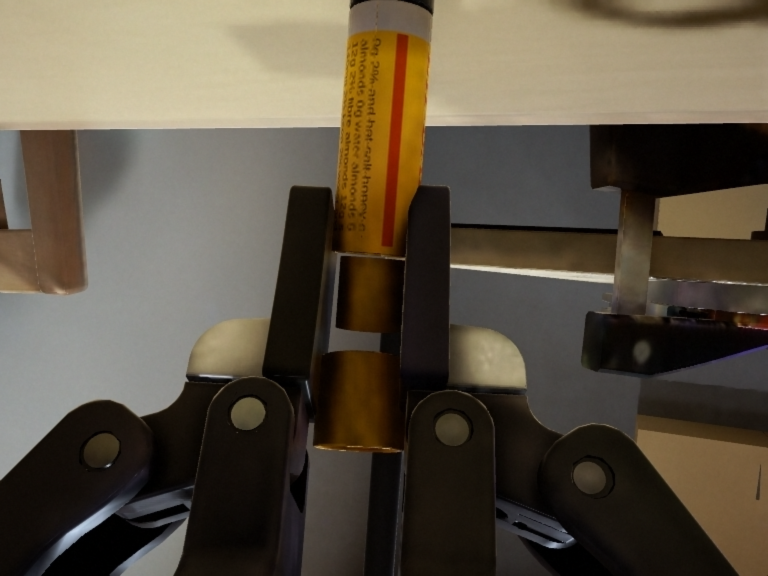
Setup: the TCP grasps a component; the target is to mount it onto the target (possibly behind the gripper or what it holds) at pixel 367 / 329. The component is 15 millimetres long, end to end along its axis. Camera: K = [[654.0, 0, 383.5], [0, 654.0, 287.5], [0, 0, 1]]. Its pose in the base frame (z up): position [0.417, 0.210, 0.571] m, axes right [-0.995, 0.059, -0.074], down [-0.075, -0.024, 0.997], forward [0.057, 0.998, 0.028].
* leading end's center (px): [363, 358]
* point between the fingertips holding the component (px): [371, 219]
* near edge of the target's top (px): [367, 332]
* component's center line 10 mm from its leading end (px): [360, 417]
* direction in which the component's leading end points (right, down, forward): [0.04, -0.96, 0.29]
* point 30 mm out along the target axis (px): [355, 495]
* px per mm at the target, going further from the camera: 0.5
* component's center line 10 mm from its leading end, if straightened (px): [359, 415]
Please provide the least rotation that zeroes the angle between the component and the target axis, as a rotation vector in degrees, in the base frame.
[-19, 3, 0]
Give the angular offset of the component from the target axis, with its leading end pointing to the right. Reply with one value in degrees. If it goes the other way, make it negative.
-1.1
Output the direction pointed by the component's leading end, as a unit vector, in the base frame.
[0.04, 0.32, -0.95]
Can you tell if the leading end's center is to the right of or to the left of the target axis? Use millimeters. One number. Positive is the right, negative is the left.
0
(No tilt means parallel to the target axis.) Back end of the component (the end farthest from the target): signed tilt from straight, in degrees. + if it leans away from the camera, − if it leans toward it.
-18.7°
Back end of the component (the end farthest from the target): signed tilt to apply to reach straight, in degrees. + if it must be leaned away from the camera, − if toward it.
18.7°
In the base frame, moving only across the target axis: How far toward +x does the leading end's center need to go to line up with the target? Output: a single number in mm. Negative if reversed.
0
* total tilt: 18.7°
